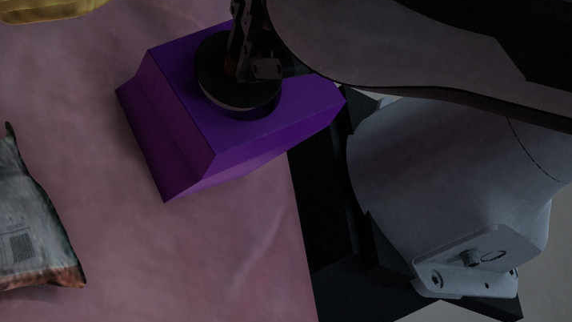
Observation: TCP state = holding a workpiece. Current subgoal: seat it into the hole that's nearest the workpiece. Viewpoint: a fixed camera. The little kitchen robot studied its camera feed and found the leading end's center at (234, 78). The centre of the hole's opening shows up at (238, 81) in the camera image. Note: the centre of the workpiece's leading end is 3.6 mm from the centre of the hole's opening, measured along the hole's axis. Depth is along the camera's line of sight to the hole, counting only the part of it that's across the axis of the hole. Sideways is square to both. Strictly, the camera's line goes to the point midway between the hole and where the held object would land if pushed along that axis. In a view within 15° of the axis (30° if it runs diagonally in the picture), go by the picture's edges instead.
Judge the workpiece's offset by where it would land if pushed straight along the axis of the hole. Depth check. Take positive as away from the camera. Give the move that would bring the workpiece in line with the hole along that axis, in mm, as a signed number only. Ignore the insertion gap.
+3
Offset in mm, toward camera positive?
3 mm
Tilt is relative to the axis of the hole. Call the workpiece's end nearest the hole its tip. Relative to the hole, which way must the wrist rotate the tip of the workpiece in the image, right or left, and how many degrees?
Left, 3 degrees
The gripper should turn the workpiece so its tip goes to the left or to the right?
So the tip goes to the left.
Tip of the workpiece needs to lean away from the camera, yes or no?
No
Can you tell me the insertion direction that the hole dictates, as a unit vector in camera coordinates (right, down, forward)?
[-0.33, 0.48, 0.81]
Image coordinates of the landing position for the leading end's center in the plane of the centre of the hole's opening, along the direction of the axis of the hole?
(232, 81)
